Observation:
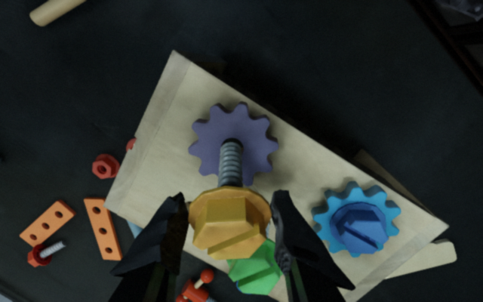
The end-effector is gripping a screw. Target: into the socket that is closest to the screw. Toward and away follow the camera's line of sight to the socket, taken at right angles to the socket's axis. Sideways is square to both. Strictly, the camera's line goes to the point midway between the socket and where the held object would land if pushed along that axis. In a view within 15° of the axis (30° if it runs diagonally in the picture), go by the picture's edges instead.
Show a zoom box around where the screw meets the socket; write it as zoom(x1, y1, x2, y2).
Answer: zoom(170, 110, 270, 210)
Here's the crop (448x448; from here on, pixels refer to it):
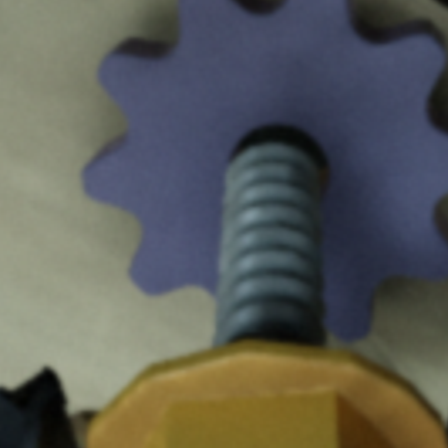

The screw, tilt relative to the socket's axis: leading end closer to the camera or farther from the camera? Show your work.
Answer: Leading end at (276, 172)
30 mm back along its center line: (274, 341)
If it were straight, that would be at (237, 275)
The difference has a component of 54.5 px farther from the camera
At about 8.58 px/mm, that's 54.5 / 8.58 = 6.4 mm
Its rear end leans asin(6.4 / 30) = 12° that way, so its leading end points closer to the camera
Answer: closer

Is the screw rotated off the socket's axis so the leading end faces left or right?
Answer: left
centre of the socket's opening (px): (279, 173)
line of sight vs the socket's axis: 22 degrees
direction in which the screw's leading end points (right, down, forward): [-0.03, -0.60, 0.80]
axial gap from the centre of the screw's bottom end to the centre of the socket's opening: 4.0 mm
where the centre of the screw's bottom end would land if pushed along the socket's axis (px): (280, 161)
